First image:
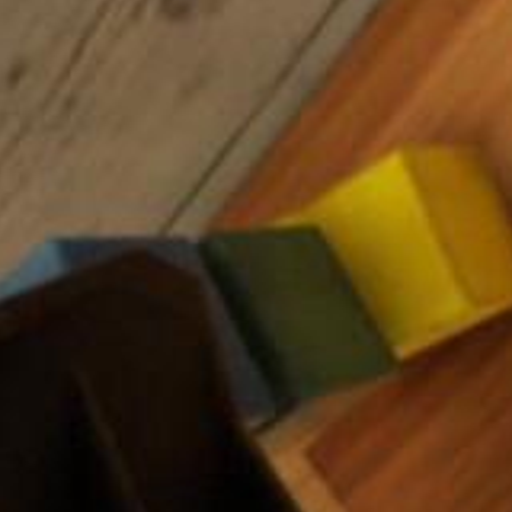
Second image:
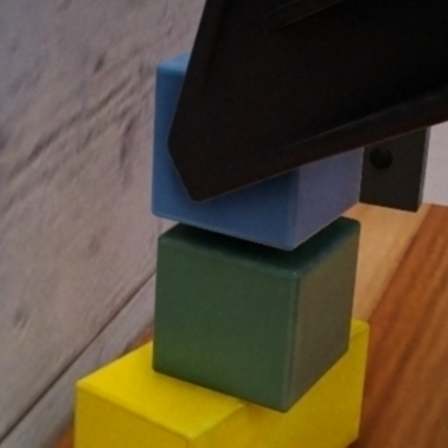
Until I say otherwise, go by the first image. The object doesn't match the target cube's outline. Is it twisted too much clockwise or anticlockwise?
clockwise
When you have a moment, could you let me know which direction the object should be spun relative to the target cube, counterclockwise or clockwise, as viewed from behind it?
Counterclockwise
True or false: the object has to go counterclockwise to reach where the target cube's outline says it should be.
True.
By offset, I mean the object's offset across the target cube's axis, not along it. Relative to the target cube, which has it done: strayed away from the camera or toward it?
away
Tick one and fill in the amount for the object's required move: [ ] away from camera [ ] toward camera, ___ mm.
Toward camera, 1.6 mm
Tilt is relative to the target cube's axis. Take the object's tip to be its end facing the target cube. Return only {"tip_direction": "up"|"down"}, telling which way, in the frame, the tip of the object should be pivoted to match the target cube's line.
{"tip_direction": "up"}
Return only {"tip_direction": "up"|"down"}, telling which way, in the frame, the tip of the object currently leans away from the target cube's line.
{"tip_direction": "down"}
